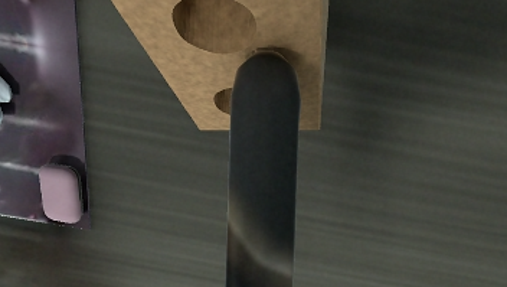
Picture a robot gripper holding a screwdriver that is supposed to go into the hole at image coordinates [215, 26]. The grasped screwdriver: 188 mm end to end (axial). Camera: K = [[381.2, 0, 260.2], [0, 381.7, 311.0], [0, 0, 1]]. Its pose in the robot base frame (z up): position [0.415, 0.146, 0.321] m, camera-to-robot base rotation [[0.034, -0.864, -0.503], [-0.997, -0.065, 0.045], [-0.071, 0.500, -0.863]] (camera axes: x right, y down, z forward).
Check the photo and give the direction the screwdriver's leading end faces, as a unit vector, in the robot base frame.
[0.88, 0.03, -0.47]
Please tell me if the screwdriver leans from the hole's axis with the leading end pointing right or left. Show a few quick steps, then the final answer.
Leading end at (267,58)
50 mm back along its center line: (261,249)
If it were straight, that would be at (255,249)
The difference has a component of 5.9 px right
At about 3.73 px/mm, that's 5.9 / 3.73 = 1.6 mm
Its tail end leans asin(1.6 / 50) = 2° that way, so its leading end points left
Answer: Left
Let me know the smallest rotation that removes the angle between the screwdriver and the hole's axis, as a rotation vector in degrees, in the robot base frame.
[-1, 0, -2]
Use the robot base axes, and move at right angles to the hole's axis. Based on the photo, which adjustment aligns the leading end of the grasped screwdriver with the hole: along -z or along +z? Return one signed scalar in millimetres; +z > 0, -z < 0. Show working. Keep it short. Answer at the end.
Move right ≈ -13.2 mm, along [-0.06, -0.99, -0.12]
Move to the far side ≈ -8.9 mm, along [-0.47, 0.13, -0.87]
z: -13.2 × -0.12 + -8.9 × -0.87 = 9.3 mm
Answer: 9.3
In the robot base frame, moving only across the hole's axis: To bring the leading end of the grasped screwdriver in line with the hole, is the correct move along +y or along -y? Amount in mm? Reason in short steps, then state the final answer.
Move right ≈ -13.2 mm, along [-0.06, -0.99, -0.12]
Move to the far side ≈ -8.9 mm, along [-0.47, 0.13, -0.87]
y: -13.2 × -0.99 + -8.9 × 0.13 = 11.9 mm
Answer: +y, 11.9 mm
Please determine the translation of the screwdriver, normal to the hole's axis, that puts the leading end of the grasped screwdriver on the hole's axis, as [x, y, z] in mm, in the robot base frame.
[5.0, 11.9, 9.4]
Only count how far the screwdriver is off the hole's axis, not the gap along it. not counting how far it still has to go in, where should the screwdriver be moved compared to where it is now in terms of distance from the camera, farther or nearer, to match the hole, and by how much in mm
nearer, 8.9 mm
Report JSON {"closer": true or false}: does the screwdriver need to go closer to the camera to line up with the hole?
{"closer": true}
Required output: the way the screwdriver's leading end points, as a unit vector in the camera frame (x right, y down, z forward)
[0.03, -1.00, -0.04]
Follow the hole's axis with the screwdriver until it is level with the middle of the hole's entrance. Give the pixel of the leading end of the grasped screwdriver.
(267,56)
